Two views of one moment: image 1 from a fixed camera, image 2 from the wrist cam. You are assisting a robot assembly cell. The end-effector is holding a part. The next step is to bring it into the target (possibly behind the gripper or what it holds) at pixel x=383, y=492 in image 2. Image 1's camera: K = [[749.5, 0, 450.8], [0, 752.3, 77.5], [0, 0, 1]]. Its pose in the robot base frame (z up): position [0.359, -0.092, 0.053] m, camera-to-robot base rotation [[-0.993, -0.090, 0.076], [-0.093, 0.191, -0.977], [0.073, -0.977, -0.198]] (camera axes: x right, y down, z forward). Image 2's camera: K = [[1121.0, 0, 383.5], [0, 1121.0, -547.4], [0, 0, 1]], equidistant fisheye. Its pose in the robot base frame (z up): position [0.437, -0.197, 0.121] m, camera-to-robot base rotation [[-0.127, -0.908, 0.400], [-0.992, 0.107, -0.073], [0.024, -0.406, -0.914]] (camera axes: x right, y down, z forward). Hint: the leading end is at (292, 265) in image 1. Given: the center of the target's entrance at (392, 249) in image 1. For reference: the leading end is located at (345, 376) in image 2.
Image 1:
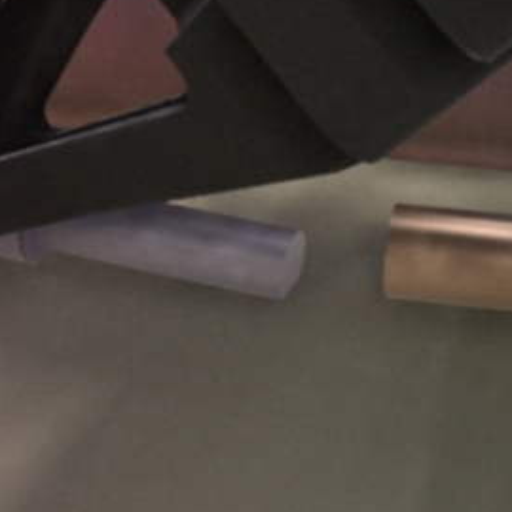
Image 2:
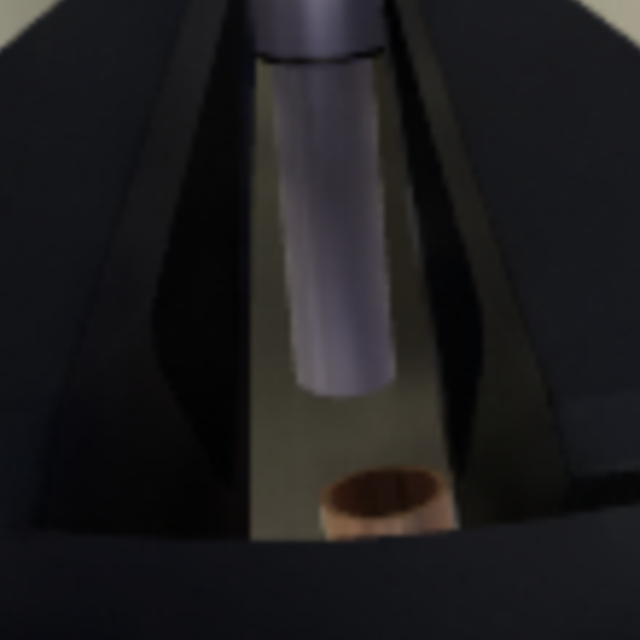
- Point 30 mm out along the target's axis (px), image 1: (188, 228)
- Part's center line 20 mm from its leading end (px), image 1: (162, 238)
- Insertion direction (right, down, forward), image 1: [0.99, 0.09, -0.07]
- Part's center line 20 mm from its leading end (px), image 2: (331, 209)
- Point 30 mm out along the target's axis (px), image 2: (341, 246)
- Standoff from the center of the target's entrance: 13.8 mm
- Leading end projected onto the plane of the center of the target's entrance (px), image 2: (364, 481)
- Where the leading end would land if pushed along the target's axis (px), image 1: (388, 275)

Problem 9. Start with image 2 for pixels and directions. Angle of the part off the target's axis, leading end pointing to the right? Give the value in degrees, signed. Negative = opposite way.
-4

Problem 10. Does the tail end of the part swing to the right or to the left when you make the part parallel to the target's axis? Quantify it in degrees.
Left, 4°

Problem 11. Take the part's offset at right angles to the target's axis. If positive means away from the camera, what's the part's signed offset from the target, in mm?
+3.2 mm

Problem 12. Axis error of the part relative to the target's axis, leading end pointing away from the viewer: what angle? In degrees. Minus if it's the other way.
4

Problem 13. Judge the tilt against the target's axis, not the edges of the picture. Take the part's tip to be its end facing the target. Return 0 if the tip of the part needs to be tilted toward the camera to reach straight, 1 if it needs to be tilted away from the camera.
0

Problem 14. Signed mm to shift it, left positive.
-1.7 mm

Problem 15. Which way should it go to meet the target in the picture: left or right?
Right

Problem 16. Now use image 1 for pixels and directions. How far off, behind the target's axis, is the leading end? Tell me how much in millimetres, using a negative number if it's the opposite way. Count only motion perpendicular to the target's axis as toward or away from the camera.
-0.4
